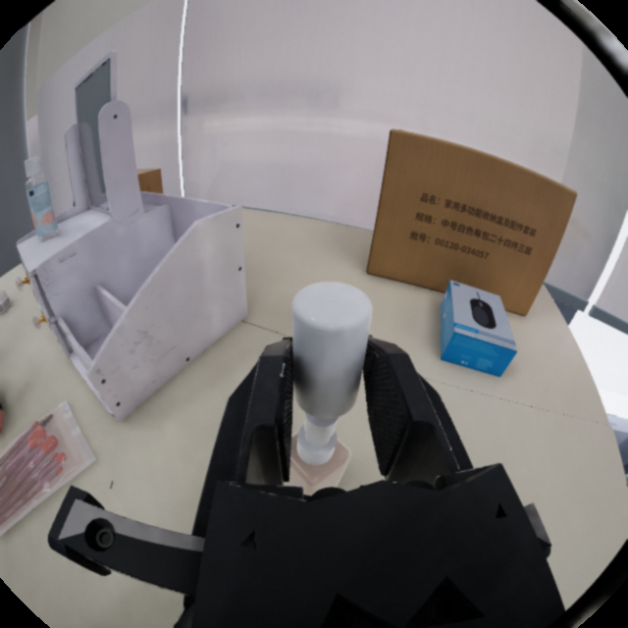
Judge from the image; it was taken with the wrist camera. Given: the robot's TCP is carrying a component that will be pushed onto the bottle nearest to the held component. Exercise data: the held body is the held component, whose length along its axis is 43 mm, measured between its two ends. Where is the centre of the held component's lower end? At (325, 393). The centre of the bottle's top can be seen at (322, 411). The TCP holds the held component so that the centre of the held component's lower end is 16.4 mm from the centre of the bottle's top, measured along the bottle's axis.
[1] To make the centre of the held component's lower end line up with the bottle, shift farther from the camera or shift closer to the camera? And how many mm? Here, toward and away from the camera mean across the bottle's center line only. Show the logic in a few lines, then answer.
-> Bottom at (325, 393), bottle at (322, 411)
Gap along the axis ≈ 16.4 mm
Pushed straight on, it lands at (321, 415)
Its miss has a component of 4.1 px closer to the camera
Scale that way ≈ 1.93 px/mm
Offset = 4.1 / 1.93 = 2.1 mm
Answer: 2.1 mm farther
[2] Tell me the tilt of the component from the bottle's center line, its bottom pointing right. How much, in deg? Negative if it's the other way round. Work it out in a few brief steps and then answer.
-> Bottom at (325, 393)
30 mm back along its center line: (330, 333)
If it were straight, that would be at (336, 334)
The difference has a component of 6.1 px left
At about 3.25 px/mm, that's 6.1 / 3.25 = 1.9 mm
Its top leans asin(1.9 / 30) = 4° that way, so its bottom points right
Answer: 4
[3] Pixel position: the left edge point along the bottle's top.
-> (305, 408)
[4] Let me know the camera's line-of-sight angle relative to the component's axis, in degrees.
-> 38
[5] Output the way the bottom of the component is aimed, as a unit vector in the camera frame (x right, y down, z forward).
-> [-0.02, 0.80, 0.59]
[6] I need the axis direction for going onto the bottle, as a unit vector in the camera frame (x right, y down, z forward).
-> [-0.08, 0.79, 0.61]
